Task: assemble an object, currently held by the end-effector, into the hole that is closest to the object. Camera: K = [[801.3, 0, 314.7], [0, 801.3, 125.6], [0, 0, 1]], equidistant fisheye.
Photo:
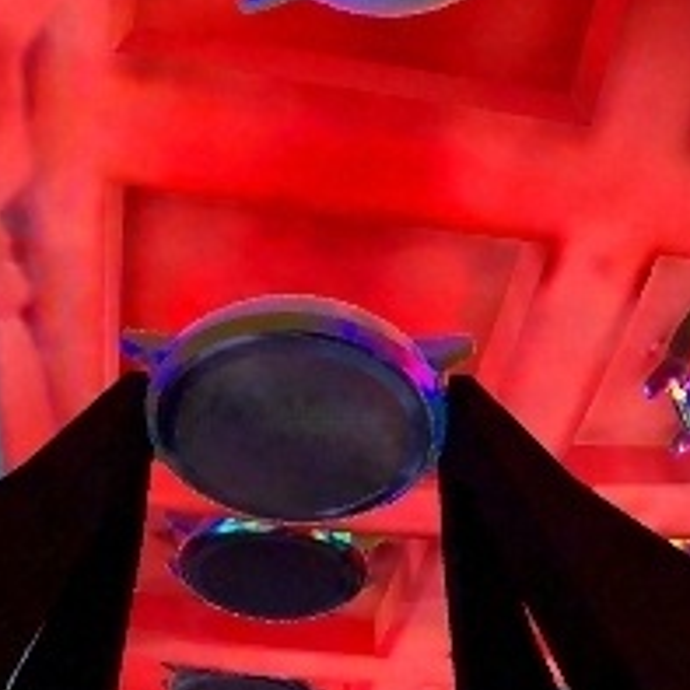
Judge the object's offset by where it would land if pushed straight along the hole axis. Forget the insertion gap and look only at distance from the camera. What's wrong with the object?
Too close to the camera.
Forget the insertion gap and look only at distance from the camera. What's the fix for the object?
Move it away from the camera.
